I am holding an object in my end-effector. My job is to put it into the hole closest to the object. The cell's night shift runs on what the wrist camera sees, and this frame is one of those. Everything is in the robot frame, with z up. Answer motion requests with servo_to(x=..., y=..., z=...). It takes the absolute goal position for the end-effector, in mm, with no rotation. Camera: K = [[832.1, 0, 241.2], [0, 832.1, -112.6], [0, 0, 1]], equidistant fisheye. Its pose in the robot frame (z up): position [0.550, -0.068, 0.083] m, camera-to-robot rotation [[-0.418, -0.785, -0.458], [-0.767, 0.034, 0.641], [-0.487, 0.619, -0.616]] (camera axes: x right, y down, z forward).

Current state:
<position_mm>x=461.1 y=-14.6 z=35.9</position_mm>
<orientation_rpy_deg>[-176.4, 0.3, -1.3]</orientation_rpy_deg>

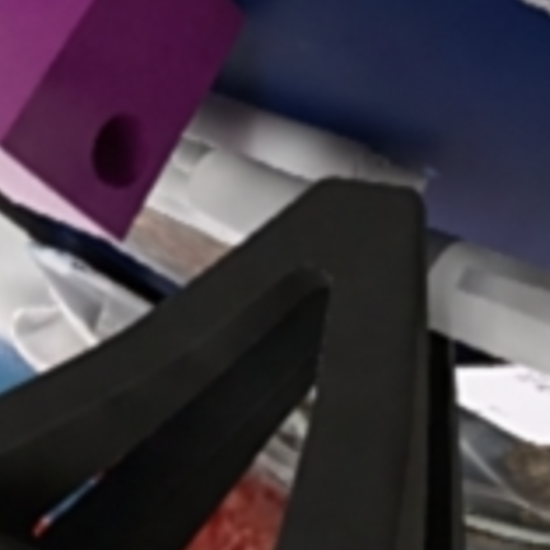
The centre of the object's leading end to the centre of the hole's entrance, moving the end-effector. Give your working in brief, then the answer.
Now at x=461.1 y=-14.6 z=35.9
Move by x=2.1 y=19.6 z=0.1
x: 461.1 + 2.1 = 463.2
y: -14.6 + 19.6 = 5.0
z: 35.9 + 0.1 = 36.0
Final answer: servo_to(x=463.2, y=5.0, z=36.0)
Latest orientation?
[-176.4, 0.3, -1.3]
